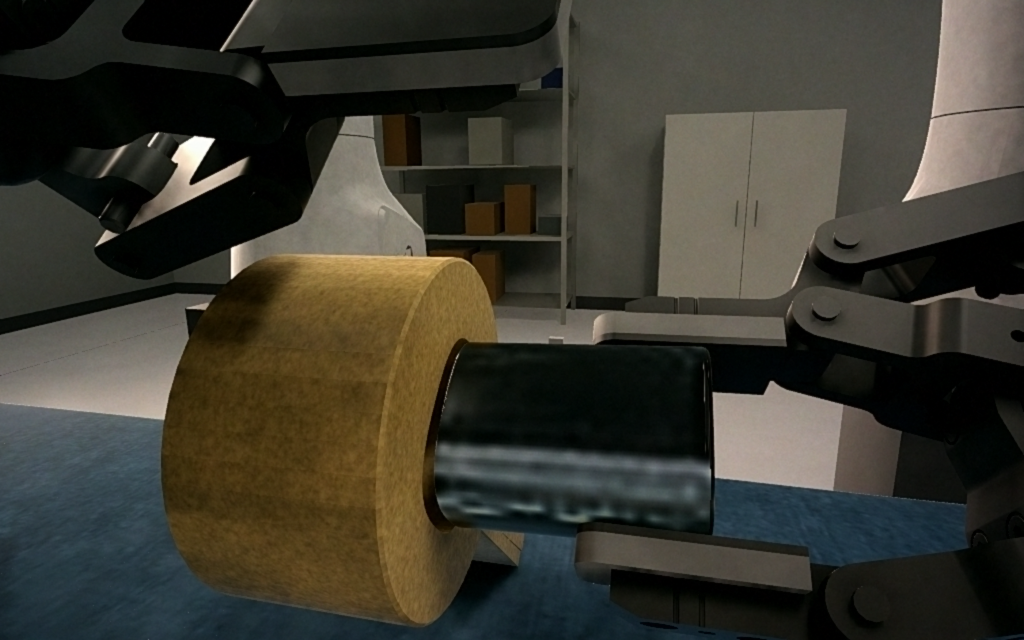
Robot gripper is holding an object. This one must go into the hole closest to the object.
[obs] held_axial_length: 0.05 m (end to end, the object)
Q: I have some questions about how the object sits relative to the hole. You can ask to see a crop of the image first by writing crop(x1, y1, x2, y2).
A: crop(300, 130, 810, 640)
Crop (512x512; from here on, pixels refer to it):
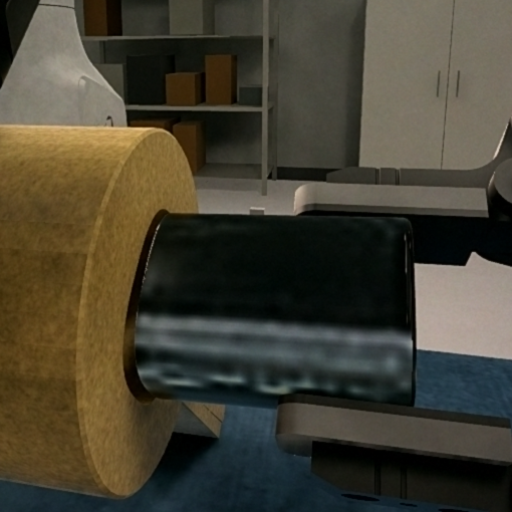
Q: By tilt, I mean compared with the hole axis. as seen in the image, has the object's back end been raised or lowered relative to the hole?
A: it's been raised.
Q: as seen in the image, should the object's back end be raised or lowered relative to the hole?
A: it should be lowered.
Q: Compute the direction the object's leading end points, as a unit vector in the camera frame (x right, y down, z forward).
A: [-0.97, -0.01, 0.26]
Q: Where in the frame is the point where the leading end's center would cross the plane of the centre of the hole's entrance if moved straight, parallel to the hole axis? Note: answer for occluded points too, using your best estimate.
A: (158,303)
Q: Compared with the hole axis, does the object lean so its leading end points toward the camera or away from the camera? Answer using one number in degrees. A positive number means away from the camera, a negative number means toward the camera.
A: +2
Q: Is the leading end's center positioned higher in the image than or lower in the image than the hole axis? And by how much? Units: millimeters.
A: 0 mm
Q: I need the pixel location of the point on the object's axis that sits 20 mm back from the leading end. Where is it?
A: (259,308)
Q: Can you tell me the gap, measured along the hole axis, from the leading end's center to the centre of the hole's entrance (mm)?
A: 2 mm
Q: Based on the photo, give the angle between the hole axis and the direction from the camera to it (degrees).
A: 72 degrees
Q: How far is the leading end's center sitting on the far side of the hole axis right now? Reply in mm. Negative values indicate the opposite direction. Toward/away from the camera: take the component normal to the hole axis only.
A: 0
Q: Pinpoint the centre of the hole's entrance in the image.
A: (157,304)
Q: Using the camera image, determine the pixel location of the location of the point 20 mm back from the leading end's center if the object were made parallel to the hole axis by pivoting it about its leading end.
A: (259,312)
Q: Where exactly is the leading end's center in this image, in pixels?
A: (166,303)
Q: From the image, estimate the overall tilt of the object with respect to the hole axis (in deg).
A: 3 degrees
